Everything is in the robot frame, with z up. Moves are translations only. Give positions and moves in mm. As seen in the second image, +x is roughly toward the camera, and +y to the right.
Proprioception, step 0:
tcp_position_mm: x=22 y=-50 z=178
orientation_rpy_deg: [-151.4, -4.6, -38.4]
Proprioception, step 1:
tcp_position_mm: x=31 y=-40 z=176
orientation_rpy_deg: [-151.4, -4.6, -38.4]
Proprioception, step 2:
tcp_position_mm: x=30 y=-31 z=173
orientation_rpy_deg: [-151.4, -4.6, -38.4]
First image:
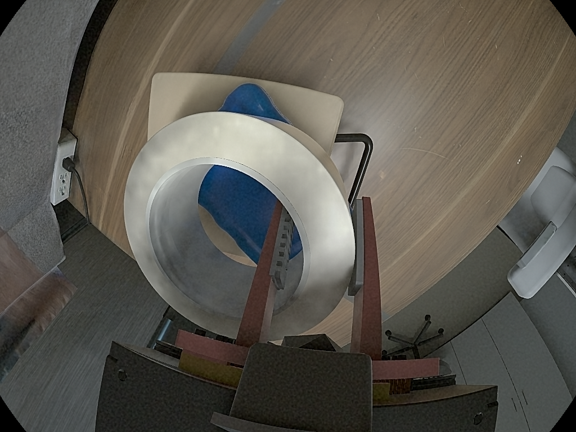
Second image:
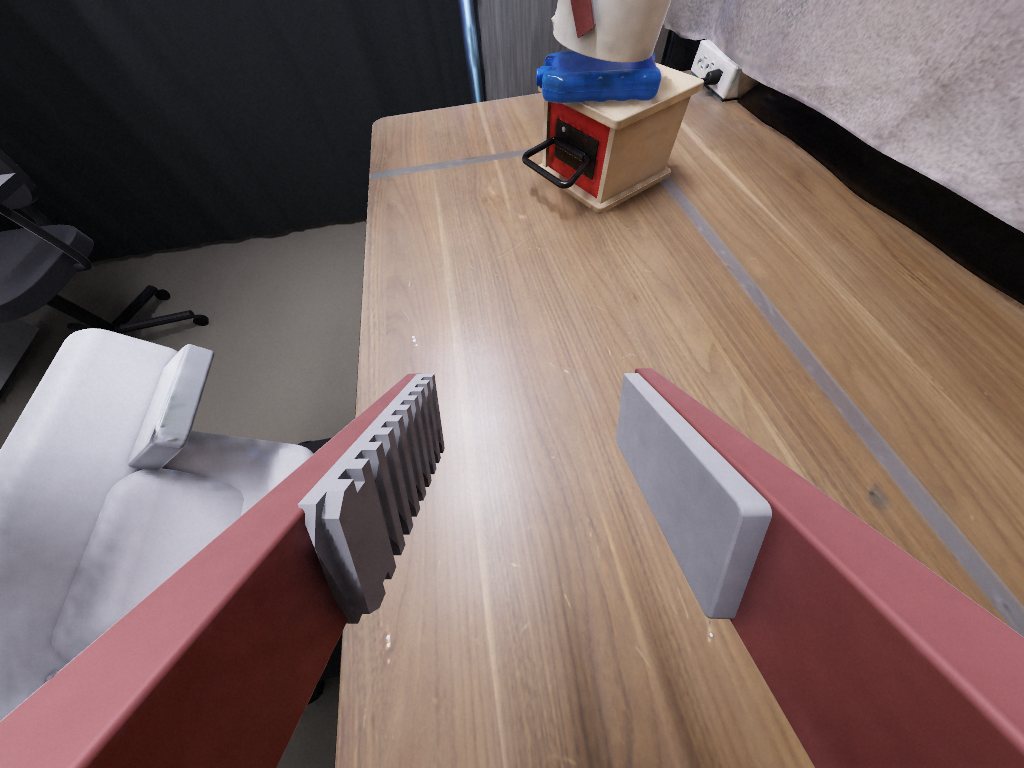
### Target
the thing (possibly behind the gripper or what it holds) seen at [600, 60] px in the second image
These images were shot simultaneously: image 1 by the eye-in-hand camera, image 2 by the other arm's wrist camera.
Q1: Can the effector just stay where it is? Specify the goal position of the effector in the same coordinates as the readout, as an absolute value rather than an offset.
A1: x=30 y=-31 z=173
